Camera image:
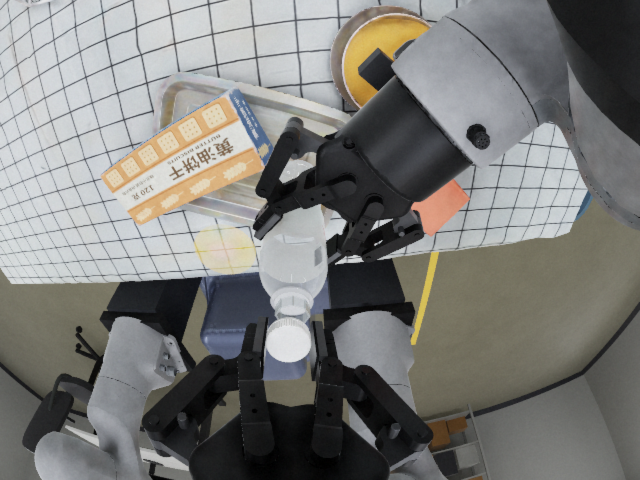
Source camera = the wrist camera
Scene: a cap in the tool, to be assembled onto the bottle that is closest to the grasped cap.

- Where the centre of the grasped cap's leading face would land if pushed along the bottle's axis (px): (289, 321)
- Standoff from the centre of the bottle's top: 12 mm
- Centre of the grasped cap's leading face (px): (288, 335)
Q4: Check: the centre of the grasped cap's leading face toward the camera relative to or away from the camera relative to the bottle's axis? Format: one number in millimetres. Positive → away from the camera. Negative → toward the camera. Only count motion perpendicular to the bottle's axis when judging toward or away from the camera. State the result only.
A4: 7
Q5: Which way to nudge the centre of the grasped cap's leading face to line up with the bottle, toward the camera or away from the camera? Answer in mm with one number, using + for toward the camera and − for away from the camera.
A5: 7
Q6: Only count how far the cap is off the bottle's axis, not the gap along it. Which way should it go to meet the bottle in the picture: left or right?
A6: Right
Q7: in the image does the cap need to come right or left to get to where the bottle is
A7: right
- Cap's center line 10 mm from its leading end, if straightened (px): (288, 347)
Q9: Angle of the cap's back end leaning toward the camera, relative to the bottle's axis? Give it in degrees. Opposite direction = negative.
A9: 24
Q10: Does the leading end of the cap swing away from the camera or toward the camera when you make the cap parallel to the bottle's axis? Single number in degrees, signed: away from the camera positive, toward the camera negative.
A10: -24
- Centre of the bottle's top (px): (292, 315)
